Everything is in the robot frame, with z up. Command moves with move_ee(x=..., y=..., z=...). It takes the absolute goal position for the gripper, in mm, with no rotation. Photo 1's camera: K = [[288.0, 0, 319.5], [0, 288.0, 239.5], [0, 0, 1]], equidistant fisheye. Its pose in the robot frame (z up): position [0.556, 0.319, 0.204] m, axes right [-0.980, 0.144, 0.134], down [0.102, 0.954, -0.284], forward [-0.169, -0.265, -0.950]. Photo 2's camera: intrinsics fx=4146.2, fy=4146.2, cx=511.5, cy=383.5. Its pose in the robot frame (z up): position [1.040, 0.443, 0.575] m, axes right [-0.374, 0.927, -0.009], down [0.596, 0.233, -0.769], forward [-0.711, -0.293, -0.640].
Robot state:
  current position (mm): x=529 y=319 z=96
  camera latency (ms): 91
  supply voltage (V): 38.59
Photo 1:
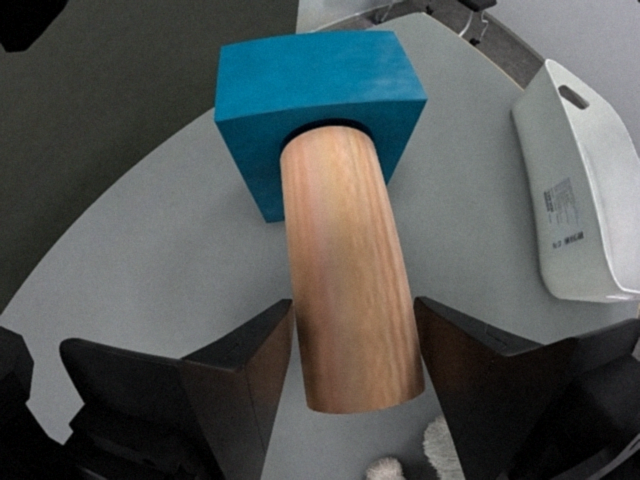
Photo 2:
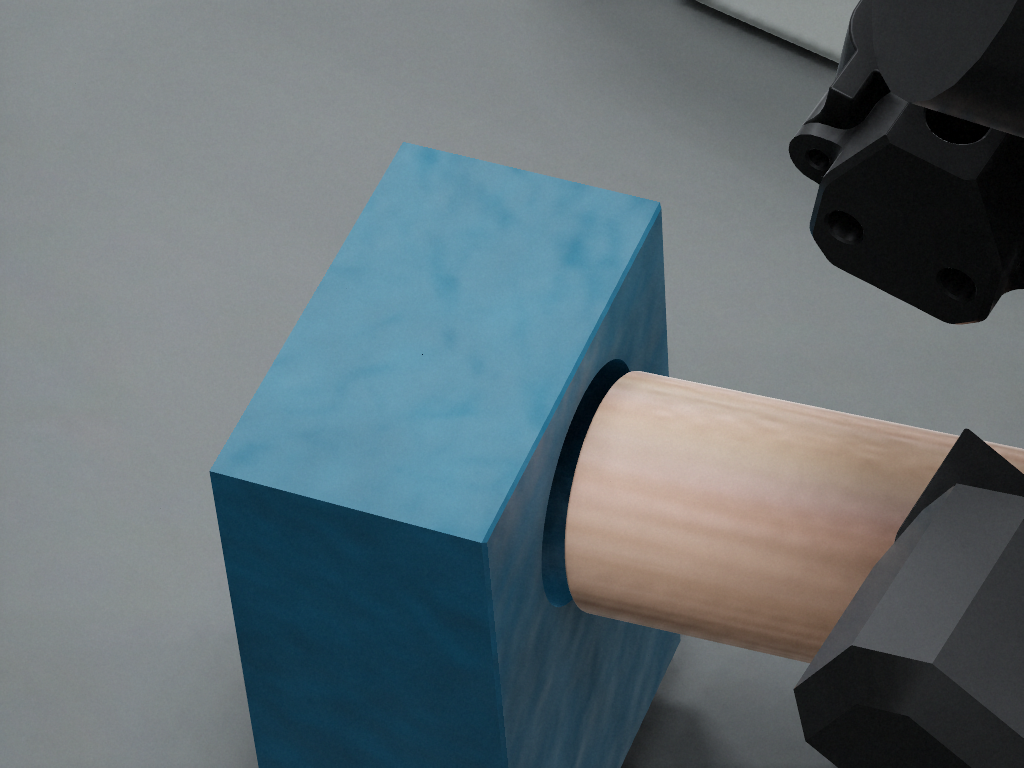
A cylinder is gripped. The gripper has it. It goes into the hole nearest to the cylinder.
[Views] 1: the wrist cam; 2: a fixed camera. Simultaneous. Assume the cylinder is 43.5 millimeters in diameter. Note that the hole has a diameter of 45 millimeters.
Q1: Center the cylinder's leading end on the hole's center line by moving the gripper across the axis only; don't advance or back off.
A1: move_ee(x=529, y=319, z=96)

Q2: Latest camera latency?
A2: 91 ms
